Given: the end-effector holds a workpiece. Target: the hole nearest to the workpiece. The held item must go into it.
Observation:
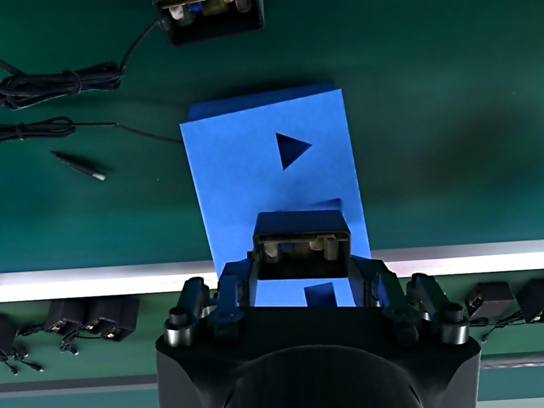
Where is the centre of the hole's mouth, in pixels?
(306, 226)
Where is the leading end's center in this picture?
(299, 231)
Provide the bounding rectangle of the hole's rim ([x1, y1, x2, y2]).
[262, 197, 349, 254]
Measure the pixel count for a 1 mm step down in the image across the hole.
1.5
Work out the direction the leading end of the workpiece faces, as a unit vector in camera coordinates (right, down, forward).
[0.03, -0.25, 0.97]
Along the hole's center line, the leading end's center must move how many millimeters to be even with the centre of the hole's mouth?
Hard to tell from nearly end-on: about 3 to 32 mm. A side view would help.
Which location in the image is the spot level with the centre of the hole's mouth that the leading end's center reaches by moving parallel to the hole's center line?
(298, 224)
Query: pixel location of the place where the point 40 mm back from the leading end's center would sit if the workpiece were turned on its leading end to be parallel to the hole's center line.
(303, 251)
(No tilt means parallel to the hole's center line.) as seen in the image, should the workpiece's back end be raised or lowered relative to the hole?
it should be raised.
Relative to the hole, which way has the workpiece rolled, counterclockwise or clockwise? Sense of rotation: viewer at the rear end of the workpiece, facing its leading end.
clockwise
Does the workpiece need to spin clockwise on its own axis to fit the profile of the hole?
no
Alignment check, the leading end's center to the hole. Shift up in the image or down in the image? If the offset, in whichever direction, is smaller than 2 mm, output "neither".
neither
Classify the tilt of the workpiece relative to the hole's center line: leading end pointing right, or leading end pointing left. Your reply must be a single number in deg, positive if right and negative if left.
1
